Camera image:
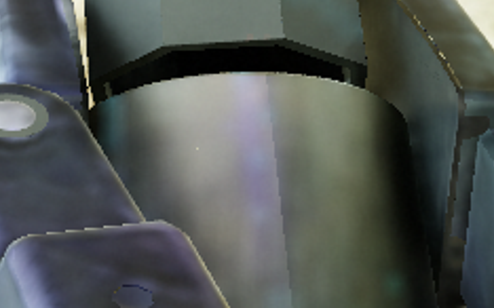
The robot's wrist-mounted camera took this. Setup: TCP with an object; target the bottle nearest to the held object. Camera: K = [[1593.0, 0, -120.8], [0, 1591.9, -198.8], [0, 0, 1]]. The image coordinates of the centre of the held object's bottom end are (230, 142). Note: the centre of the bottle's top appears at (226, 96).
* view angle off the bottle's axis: 68 degrees
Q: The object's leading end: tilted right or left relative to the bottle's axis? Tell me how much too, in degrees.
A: 0 degrees
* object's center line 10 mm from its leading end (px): (241, 246)
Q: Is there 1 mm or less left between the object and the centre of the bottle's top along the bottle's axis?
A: no
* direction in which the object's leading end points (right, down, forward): [0.03, -0.83, 0.56]
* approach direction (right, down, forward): [0.02, -0.84, 0.54]
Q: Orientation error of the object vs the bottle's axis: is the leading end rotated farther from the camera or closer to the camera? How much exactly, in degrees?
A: 2 degrees farther
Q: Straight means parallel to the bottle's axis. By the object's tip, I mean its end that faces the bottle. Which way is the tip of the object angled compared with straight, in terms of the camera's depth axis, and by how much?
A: Away from the camera, 2°
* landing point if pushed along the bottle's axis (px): (227, 108)
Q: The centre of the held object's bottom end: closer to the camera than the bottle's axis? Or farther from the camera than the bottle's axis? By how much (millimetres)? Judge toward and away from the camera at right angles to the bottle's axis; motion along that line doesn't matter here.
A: 3.2 mm farther
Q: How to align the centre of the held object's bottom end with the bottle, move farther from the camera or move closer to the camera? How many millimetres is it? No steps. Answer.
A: 3.2 mm closer
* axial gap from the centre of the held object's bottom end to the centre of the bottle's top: 3.3 mm
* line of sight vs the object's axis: 68 degrees
